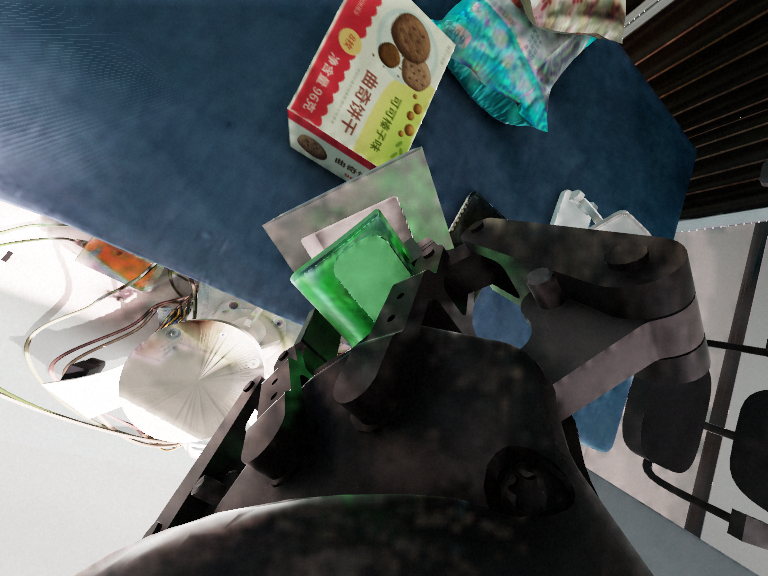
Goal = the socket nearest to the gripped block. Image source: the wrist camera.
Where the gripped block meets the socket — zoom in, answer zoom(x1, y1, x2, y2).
zoom(270, 130, 540, 400)
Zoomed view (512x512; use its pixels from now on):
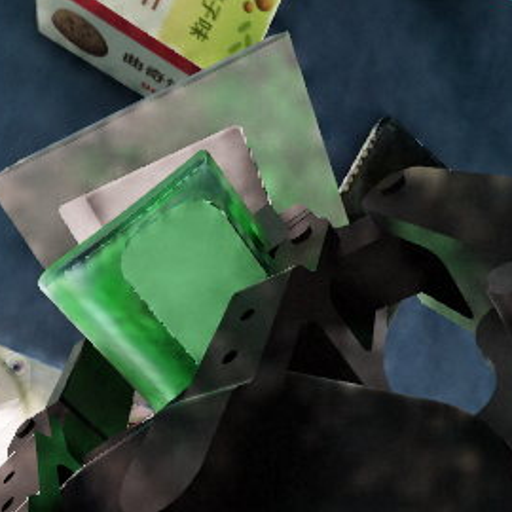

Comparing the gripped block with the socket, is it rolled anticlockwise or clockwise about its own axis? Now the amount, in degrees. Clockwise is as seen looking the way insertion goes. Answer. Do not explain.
anticlockwise, 12°

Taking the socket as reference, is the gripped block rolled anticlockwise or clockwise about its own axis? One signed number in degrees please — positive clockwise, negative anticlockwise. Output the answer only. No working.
-12

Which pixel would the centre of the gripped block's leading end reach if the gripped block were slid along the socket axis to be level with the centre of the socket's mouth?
(191, 275)

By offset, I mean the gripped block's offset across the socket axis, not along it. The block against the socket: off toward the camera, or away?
away

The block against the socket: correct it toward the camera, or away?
toward the camera

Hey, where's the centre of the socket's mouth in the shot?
(192, 261)

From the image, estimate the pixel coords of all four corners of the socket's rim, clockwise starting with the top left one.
(56, 207), (239, 122), (312, 308), (155, 368)

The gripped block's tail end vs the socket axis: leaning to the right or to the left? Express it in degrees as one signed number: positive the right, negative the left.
-2

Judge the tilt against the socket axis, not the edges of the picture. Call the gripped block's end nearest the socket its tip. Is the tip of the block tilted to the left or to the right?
The tip is tilted to the right.

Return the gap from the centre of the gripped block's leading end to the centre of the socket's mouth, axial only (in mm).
13 mm

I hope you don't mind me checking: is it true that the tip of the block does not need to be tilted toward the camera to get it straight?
No

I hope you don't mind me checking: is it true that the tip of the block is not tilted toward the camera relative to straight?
Yes

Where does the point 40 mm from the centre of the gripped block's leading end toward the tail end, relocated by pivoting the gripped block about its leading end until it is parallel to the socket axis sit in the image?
(187, 361)

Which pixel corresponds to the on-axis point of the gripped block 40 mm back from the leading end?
(183, 345)

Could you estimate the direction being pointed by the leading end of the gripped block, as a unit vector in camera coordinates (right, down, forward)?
[-0.01, -0.36, 0.93]
